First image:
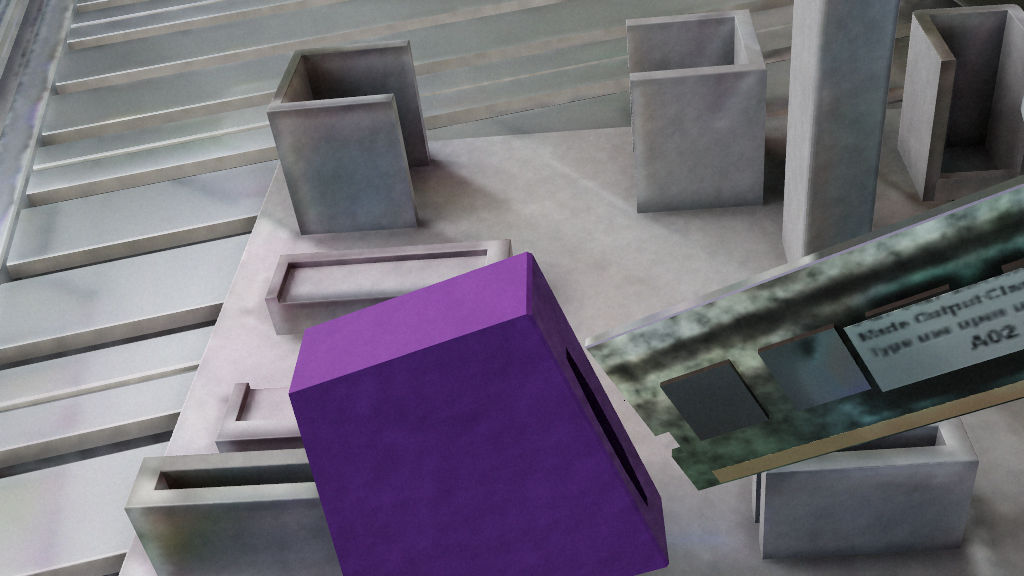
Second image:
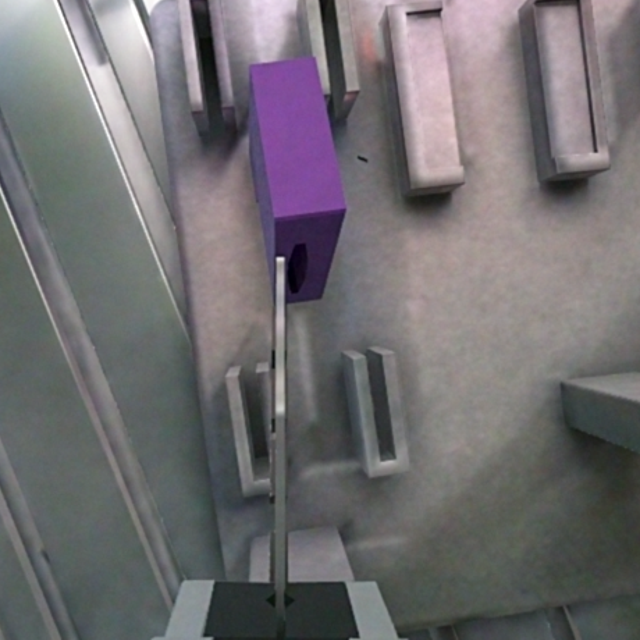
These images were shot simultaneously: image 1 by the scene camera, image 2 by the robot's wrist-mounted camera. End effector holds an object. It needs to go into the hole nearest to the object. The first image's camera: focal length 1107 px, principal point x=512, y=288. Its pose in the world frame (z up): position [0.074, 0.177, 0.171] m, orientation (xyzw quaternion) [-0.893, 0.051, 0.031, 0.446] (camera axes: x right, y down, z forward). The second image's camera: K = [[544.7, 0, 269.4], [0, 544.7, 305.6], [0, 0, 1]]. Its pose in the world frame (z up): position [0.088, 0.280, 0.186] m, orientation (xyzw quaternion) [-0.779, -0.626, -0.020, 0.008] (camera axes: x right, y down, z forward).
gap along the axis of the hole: 7.0 mm
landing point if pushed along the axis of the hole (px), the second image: x=274, y=266
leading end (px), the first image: x=644, y=418
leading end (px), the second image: x=279, y=295
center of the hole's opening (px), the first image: x=609, y=431
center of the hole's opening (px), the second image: x=296, y=271
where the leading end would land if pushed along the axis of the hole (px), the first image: x=596, y=432

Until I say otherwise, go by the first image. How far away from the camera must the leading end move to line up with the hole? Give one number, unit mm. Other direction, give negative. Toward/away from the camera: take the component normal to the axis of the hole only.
+7.7

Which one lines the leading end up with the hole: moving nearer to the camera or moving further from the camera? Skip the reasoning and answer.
further

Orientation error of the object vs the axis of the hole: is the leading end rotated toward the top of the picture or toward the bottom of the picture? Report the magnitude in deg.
1.3° down
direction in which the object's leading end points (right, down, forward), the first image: [-0.82, 0.34, 0.46]
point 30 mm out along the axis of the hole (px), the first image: x=811, y=371
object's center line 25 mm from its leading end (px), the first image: x=816, y=362
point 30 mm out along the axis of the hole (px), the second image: x=317, y=396
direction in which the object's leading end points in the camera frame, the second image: [0.01, -0.89, 0.45]
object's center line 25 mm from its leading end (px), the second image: x=278, y=403

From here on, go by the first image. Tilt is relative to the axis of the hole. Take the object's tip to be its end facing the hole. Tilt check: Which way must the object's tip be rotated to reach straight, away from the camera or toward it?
The tip must be rotated 13.0° toward the camera.

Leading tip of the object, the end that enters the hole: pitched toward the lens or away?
Away
